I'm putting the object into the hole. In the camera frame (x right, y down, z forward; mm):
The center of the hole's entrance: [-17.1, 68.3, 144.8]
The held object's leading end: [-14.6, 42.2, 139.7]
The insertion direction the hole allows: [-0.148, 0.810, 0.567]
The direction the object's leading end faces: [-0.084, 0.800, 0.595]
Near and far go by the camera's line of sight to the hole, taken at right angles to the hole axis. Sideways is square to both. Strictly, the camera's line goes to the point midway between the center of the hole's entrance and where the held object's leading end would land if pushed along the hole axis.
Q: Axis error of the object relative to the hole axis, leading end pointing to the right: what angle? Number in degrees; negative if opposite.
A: 4

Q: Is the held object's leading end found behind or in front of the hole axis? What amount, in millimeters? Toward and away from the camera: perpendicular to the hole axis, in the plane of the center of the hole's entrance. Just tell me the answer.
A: behind, 11 mm

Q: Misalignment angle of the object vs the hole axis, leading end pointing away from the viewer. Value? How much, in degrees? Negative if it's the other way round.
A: 2

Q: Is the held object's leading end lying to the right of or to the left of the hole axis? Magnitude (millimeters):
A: left, 2 mm
